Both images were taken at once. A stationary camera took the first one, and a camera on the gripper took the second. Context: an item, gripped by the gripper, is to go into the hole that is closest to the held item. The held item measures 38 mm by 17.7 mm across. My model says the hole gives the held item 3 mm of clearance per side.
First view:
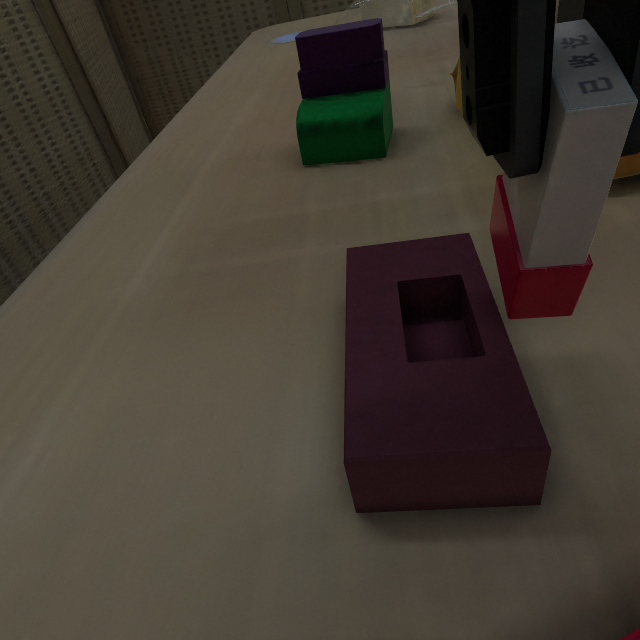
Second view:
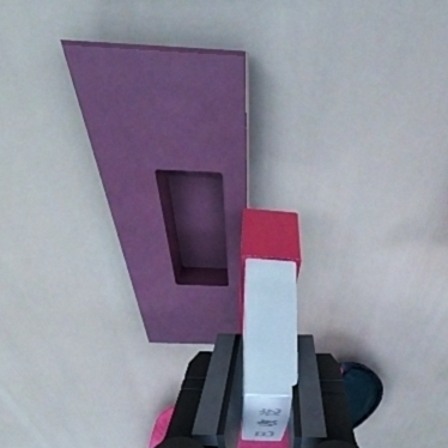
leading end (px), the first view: (527, 268)
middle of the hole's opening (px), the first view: (436, 314)
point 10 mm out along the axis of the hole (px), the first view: (435, 290)
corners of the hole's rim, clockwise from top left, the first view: (397, 281), (460, 274), (486, 355), (407, 362)
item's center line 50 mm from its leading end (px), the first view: (563, 124)
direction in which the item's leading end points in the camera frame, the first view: [0.18, 0.56, 0.81]
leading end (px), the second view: (266, 258)
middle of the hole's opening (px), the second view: (196, 235)
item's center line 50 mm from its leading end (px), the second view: (265, 375)
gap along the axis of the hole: 16 mm
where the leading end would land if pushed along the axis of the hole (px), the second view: (266, 240)
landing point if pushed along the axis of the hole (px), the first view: (523, 307)
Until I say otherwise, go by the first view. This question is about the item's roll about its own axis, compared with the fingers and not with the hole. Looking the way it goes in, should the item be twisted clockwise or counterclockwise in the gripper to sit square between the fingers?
It should be twisted counterclockwise in the gripper.
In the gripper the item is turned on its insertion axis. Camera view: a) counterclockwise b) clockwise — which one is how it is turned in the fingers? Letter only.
b
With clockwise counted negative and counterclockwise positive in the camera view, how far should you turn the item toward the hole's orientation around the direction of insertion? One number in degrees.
+3°
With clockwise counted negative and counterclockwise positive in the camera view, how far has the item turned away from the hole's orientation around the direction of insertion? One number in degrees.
-3°
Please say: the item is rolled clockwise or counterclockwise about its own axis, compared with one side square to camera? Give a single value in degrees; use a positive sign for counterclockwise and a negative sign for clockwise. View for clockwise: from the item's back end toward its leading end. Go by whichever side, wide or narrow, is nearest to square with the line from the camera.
+20
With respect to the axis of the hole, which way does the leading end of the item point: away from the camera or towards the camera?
away
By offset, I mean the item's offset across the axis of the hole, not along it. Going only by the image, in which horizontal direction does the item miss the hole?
Rightward
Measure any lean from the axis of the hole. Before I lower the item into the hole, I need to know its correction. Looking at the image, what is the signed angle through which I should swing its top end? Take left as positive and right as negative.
3°
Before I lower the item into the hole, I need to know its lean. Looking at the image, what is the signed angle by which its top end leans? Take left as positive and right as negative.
-3°
